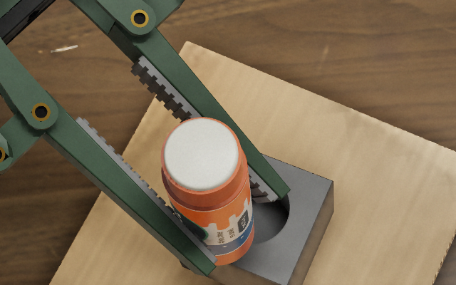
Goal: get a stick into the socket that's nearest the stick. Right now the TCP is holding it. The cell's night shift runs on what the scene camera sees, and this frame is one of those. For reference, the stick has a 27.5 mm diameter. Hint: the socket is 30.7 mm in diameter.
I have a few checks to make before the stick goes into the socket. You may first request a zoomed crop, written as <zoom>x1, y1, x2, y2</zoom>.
<zoom>90, 75, 300, 285</zoom>
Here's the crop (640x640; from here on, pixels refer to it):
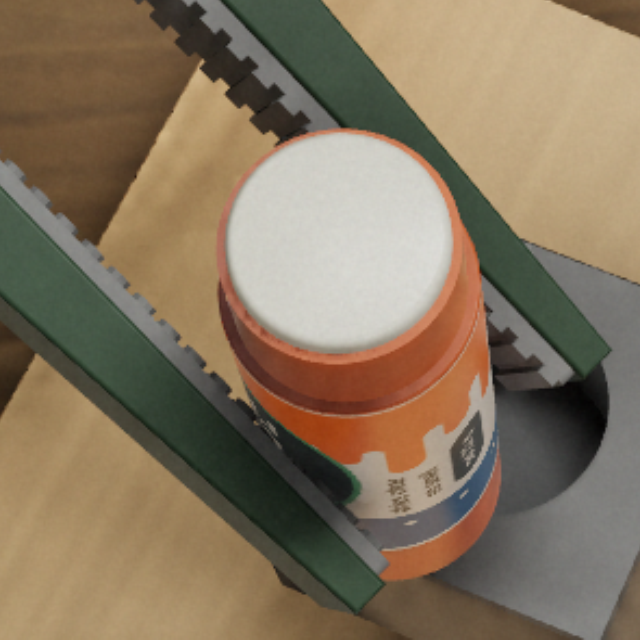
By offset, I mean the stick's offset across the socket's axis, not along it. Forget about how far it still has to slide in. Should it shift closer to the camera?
No
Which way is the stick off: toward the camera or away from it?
Toward the camera, 10.7 mm.
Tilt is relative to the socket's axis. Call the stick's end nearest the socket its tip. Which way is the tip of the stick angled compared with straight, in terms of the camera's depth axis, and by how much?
Away from the camera, 4°
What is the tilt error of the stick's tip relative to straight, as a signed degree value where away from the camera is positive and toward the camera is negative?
+4°
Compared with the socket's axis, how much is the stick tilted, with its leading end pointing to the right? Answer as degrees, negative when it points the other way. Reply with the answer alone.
-1
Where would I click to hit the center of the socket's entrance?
(491, 403)
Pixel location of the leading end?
(392, 474)
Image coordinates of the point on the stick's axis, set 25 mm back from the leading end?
(380, 422)
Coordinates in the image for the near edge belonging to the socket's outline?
(521, 512)
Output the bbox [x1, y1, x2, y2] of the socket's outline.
[375, 294, 608, 515]
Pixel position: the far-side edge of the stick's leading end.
(366, 374)
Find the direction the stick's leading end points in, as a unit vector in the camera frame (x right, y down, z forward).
[0.05, 0.32, 0.94]
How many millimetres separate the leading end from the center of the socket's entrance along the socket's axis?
14.2 mm
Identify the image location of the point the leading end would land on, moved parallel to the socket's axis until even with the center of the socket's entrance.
(403, 508)
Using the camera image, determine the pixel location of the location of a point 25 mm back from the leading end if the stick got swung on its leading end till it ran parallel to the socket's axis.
(372, 411)
